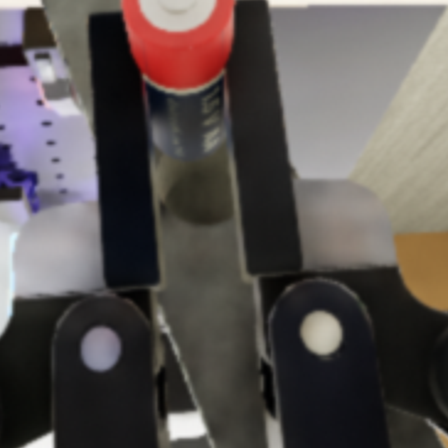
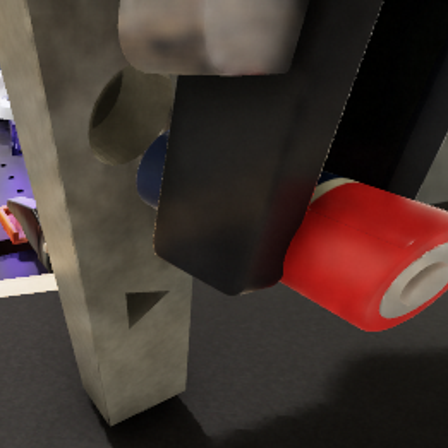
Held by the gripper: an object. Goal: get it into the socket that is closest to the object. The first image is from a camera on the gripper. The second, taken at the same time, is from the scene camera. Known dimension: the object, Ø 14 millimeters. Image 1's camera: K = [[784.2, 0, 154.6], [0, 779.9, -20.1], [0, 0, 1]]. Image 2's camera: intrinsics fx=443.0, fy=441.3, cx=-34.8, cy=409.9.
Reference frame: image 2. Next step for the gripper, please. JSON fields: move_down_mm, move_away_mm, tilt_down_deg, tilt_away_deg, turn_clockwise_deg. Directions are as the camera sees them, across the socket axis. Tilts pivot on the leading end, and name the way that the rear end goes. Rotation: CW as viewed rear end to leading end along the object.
{"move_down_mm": -3.6, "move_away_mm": -4.4, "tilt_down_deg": 5, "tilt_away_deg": 4, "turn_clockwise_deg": 0}
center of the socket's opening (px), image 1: (204, 177)
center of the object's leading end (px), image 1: (188, 124)
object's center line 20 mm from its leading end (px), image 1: (184, 83)
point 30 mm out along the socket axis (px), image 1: (198, 107)
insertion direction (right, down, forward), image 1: [0.08, 0.57, 0.82]
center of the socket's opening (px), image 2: (130, 116)
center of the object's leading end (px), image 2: (167, 166)
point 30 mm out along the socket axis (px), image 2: (228, 175)
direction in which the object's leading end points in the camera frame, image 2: [-0.28, -0.66, 0.70]
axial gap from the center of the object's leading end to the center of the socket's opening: 12.6 mm
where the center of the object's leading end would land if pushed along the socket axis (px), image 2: (132, 143)
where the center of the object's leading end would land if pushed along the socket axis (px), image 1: (191, 151)
